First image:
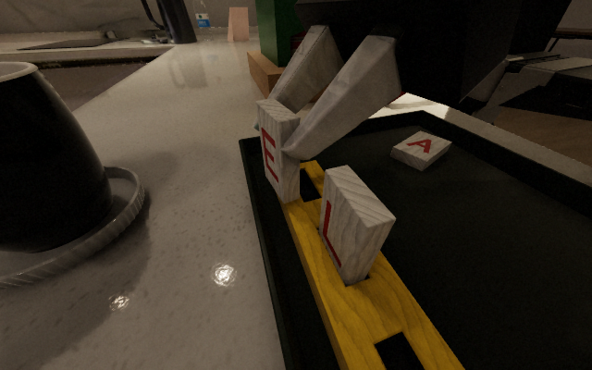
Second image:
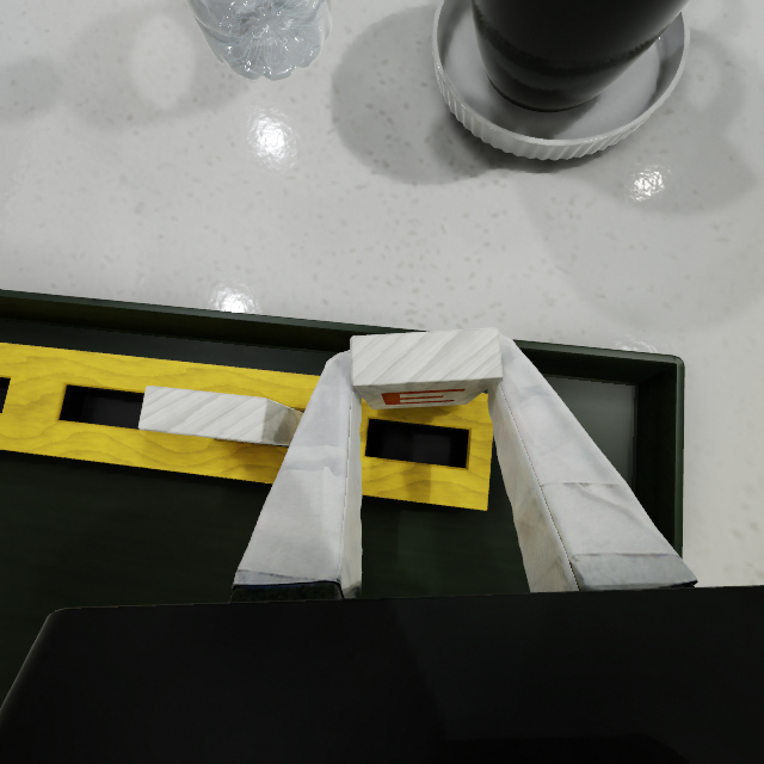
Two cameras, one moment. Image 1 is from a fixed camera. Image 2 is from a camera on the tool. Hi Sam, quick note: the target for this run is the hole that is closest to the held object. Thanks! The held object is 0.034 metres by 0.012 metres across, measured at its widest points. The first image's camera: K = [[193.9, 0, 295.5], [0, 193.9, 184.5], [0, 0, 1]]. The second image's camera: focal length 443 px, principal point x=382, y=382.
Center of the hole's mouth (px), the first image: x=304, y=183
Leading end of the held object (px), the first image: x=281, y=186
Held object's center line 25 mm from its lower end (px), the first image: x=279, y=157
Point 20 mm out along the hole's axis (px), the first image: x=305, y=161
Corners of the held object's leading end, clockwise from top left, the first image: x=265, y=176, x=279, y=171, x=300, y=198, x=284, y=204
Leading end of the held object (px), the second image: x=418, y=390
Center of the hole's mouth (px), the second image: x=416, y=442
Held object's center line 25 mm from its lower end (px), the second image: x=420, y=378
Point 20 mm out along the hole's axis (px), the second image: x=417, y=440
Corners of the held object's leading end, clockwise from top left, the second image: x=369, y=375, x=465, y=370, x=468, y=404, x=370, y=409
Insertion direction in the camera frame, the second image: [0.06, 0.16, 0.98]
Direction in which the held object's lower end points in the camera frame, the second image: [0.05, 0.15, 0.99]
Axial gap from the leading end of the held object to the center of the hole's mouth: 3.1 mm
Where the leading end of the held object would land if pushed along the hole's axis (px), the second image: x=418, y=391
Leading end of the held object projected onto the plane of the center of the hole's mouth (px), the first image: x=281, y=189
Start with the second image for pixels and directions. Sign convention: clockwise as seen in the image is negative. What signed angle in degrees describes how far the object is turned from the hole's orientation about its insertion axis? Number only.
9
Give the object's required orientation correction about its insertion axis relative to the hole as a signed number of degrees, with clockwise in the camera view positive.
9°
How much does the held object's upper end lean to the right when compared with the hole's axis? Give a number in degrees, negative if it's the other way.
+1
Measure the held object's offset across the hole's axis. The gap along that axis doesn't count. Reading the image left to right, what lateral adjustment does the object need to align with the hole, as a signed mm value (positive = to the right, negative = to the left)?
-0.7 mm
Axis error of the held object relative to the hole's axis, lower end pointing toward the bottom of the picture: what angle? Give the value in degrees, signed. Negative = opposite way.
-1
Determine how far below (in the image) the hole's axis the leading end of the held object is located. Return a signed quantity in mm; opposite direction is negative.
-18.2
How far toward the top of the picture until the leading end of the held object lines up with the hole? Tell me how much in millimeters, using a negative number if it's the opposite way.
-18.2
